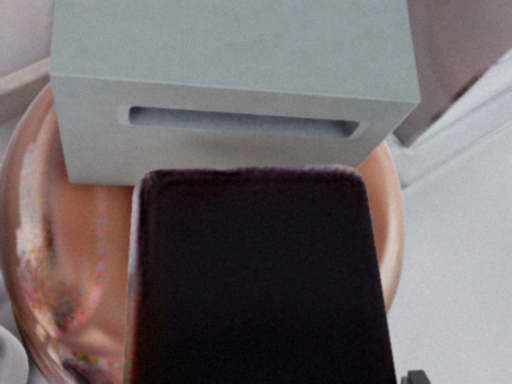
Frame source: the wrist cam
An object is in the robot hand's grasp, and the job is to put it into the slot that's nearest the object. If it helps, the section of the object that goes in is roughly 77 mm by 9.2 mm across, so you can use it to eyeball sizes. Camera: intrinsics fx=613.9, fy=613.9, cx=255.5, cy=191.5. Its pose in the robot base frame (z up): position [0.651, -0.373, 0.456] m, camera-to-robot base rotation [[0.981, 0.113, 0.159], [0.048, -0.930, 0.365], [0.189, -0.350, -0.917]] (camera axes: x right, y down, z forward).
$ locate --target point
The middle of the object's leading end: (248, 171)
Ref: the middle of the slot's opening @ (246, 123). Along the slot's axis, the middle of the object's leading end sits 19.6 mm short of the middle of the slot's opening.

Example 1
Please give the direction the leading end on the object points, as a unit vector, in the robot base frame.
[-0.07, 0.99, -0.15]

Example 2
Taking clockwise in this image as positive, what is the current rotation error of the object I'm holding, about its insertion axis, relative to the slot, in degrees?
-11°

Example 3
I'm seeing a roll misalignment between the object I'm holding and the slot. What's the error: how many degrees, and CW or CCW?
11° CCW

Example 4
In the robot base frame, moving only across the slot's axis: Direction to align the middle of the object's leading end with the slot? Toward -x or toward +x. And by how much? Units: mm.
0.3 mm +x

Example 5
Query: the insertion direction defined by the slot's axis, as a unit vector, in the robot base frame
[-0.09, 1.00, 0.00]

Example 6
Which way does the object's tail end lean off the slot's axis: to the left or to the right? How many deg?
1 deg right

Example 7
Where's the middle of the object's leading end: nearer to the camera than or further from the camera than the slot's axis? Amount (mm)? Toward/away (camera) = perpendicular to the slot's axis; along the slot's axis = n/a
2.6 mm nearer

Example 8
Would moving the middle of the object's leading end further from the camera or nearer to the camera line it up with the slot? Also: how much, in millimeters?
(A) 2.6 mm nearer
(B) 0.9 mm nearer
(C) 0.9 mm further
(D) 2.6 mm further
D

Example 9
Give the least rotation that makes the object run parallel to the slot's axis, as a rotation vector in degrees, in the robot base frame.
[8, 1, 1]

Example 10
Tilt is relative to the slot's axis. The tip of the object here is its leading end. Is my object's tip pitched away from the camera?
Yes.

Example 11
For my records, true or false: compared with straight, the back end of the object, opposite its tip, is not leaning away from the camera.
True

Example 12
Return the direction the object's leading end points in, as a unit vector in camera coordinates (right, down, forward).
[-0.05, -0.87, 0.48]

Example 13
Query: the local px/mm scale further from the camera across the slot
1.3

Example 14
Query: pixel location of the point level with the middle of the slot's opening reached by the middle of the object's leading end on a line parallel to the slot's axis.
(246, 119)

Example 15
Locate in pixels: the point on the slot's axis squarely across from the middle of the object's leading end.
(248, 174)
